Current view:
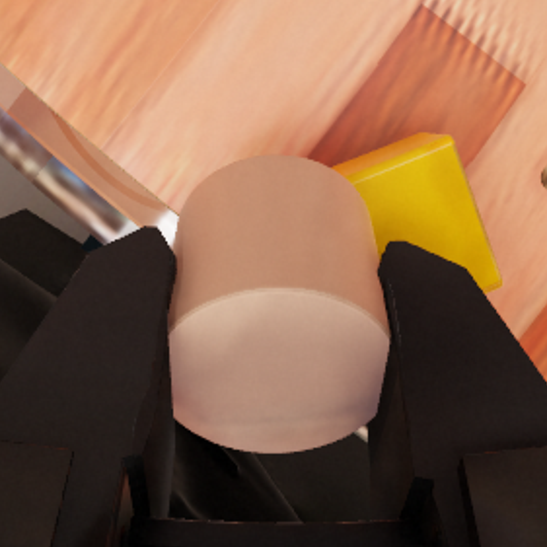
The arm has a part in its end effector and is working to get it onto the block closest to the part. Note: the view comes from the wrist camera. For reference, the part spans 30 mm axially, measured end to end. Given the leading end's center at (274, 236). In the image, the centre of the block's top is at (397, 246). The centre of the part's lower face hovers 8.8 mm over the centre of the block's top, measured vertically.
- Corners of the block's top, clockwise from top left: (282, 200), (452, 133), (506, 287), (339, 354)
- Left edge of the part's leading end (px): (176, 236)
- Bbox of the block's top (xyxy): [282, 133, 506, 354]
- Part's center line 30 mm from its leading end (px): (275, 381)
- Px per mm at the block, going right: 6.1
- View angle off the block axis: 13°
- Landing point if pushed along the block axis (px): (274, 228)

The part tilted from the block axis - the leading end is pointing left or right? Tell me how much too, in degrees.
Left, 1°

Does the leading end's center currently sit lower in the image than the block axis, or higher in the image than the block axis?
Higher

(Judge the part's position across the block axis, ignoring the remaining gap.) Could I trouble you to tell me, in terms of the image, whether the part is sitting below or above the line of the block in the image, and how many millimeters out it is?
Above, 3.5 mm

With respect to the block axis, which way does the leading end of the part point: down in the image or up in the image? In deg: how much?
Up, 27°

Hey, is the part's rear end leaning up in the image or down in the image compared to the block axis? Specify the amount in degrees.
Down, 27°
